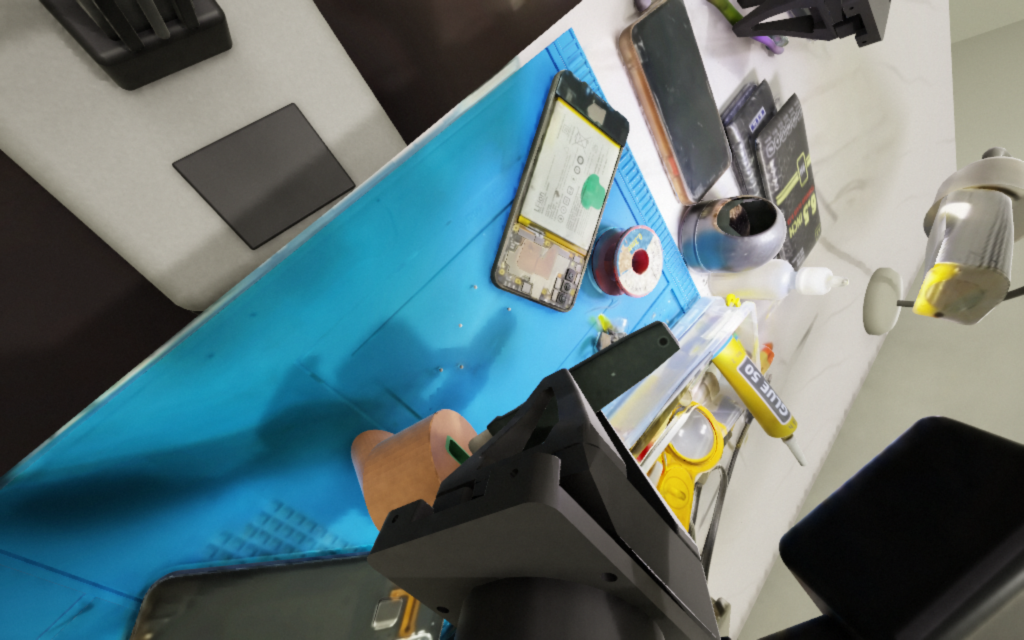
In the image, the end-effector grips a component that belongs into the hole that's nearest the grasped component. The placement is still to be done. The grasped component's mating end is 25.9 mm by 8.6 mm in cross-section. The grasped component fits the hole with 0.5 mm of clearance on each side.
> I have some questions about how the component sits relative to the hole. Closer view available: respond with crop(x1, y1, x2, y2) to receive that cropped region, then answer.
crop(390, 290, 670, 570)
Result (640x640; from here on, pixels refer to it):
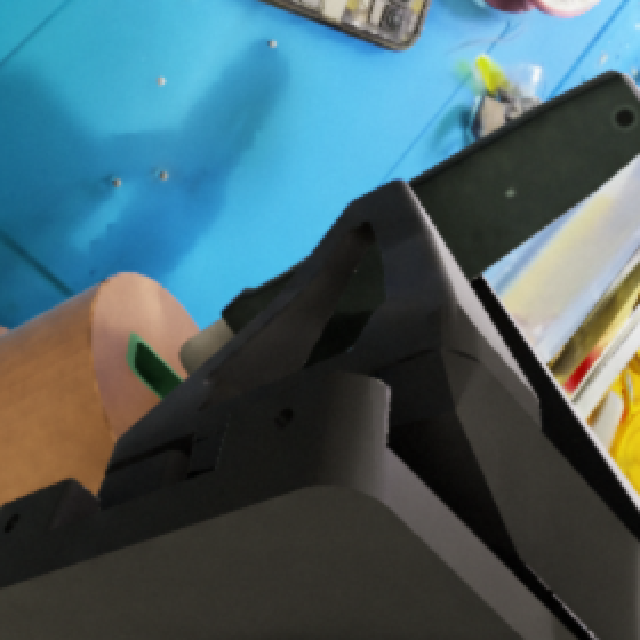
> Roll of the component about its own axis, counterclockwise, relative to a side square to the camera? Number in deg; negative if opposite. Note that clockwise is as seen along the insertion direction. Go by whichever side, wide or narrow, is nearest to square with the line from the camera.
17
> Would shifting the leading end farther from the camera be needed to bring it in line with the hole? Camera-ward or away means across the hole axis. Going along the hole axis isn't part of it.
No
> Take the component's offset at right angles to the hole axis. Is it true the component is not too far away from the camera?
No
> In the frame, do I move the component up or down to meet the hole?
up
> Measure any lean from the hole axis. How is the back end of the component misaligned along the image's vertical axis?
Tilted up
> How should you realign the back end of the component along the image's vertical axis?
Tilt it down
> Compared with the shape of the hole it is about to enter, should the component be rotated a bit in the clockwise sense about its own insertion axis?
No
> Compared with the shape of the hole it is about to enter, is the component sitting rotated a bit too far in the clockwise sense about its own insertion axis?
Yes
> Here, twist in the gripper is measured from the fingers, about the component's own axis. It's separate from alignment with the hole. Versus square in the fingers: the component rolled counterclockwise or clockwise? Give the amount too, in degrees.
Clockwise, 16°
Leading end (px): [197, 387]
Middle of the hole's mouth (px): [170, 387]
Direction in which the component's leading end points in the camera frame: [-0.80, 0.57, 0.19]
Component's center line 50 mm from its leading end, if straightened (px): [382, 296]
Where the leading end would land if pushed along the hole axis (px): [185, 393]
